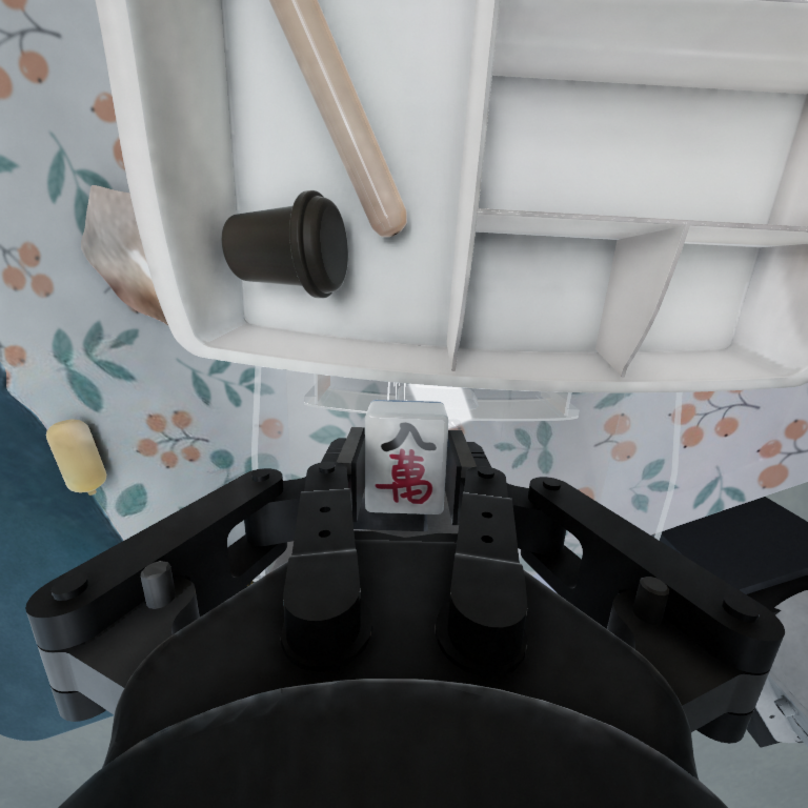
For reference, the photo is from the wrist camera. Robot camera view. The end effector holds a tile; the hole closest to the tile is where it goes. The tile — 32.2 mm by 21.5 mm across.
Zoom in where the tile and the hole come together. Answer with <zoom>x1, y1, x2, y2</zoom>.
<zoom>300, 370, 490, 560</zoom>
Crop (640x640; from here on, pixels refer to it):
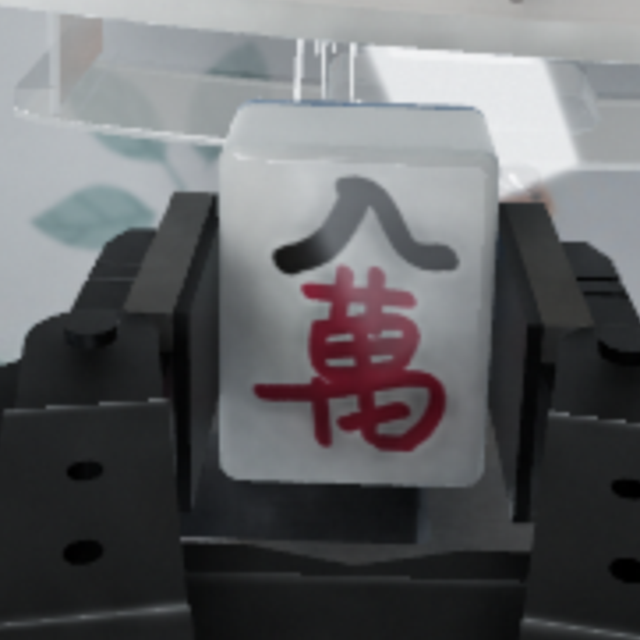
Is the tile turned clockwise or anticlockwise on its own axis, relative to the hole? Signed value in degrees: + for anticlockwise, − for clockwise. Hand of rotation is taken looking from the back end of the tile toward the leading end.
-1
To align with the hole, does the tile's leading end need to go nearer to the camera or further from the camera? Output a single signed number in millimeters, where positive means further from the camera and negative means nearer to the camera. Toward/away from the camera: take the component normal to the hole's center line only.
2
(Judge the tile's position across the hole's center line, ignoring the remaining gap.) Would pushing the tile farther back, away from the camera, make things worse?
No
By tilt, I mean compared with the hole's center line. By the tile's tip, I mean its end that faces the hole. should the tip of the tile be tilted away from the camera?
yes
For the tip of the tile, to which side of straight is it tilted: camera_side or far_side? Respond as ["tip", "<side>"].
["tip", "camera_side"]
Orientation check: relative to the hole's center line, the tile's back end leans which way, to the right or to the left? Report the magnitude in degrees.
left, 1 degree
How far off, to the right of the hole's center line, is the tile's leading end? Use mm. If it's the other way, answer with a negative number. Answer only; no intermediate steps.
7
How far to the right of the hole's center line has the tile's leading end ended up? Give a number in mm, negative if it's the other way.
7
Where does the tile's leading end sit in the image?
(352, 443)
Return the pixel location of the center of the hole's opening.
(294, 484)
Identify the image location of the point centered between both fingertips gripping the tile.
(356, 290)
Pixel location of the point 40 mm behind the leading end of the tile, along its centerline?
(360, 146)
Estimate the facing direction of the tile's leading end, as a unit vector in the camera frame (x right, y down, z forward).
[-0.02, 0.96, 0.27]
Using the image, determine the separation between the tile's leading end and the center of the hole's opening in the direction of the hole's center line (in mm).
8 mm
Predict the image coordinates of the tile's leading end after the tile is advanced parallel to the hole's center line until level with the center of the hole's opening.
(350, 494)
